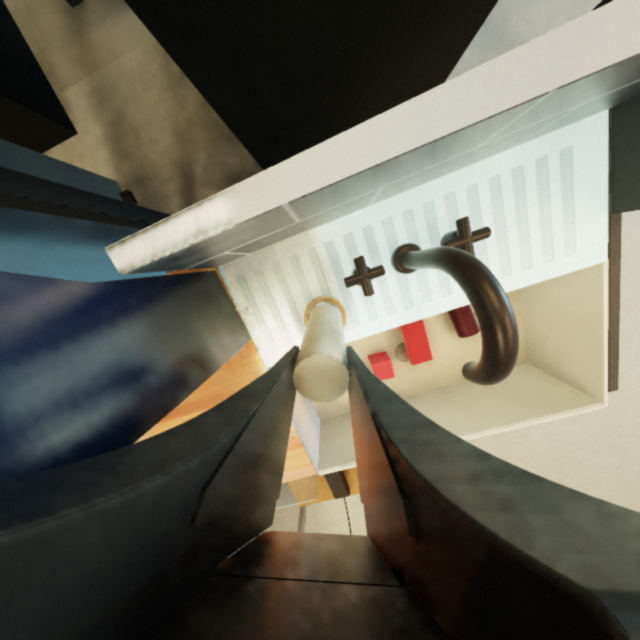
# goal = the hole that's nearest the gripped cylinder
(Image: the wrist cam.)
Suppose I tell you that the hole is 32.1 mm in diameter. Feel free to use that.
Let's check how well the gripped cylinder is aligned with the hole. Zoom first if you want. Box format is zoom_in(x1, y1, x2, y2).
zoom_in(250, 240, 390, 380)
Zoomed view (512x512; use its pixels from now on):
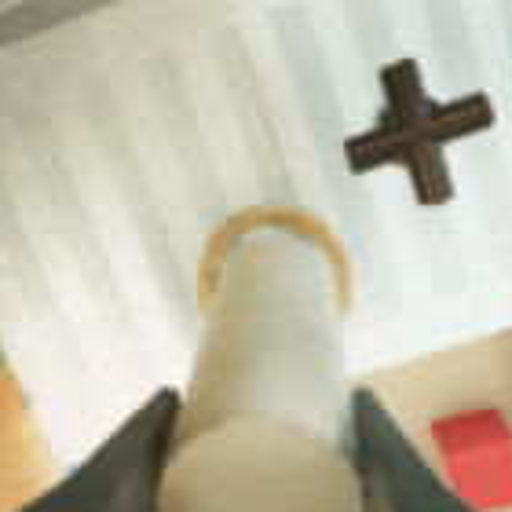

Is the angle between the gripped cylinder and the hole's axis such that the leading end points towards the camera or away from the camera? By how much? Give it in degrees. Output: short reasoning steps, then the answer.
Leading end at x=275, y=290
50 mm back along its center line: x=269, y=384
If it were straight, that would be at x=272, y=366
The difference has a component of 18.3 px away from the camera
At about 5.02 px/mm, that's 18.3 / 5.02 = 3.6 mm
Its rear end leans asin(3.6 / 50) = 4° that way, so its leading end points towards the camera
Answer: Towards, 4 deg

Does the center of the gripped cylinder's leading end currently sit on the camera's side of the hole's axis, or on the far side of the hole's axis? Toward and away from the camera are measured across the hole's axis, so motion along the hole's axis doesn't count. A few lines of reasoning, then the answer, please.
Leading end at x=275, y=290, hole at x=274, y=289
Gap along the axis ≈ 7.4 mm
Pushed straight in, it lands at x=276, y=282
Its miss has a component of 6.6 px towards the camera
Scale that way ≈ 3.74 px/mm
Offset = 6.6 / 3.74 = 1.8 mm
Answer: Camera's side

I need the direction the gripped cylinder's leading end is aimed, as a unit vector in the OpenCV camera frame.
[0.05, -0.35, 0.94]

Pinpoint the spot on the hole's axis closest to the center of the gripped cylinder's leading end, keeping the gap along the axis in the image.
x=274, y=297
